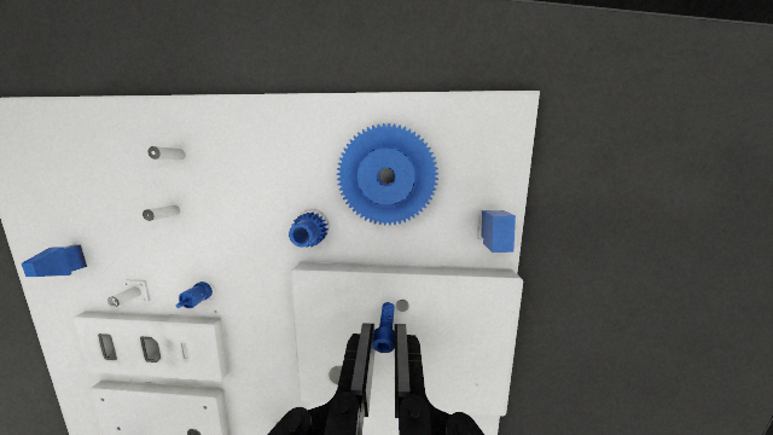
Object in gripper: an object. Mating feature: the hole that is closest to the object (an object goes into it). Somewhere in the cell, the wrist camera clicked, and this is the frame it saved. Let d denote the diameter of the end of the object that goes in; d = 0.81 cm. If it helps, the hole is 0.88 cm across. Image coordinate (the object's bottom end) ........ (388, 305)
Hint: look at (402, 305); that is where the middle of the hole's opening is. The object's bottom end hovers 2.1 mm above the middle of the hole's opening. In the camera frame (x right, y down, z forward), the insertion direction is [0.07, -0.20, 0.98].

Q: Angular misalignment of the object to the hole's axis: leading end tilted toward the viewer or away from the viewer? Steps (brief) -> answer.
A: If it were straight, the object would be seen about 32° from end-on
It's seen about 49° from end-on
Its tail end leans 49 - 32 = 17° away from the viewer, so its leading end points toward the viewer
Answer: toward
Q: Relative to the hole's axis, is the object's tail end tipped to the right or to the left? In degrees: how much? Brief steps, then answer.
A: Leading end at (388, 305)
20 mm back along its center line: (385, 333)
If it were straight, that would be at (386, 325)
The difference has a component of 0.7 px to the left
At about 1.72 px/mm, that's 0.7 / 1.72 = 0.4 mm
Its tail end leans asin(0.4 / 20) = 1° that way, so its leading end points to the right
Answer: 1 degree left
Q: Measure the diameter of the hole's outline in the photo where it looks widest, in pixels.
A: 13
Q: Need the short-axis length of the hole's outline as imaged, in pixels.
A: 12
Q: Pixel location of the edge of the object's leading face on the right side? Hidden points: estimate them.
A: (394, 306)
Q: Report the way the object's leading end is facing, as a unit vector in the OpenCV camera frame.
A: [0.10, -0.47, 0.87]
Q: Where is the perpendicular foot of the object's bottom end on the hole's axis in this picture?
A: (402, 307)
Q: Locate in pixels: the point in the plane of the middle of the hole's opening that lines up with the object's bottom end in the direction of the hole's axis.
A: (388, 304)
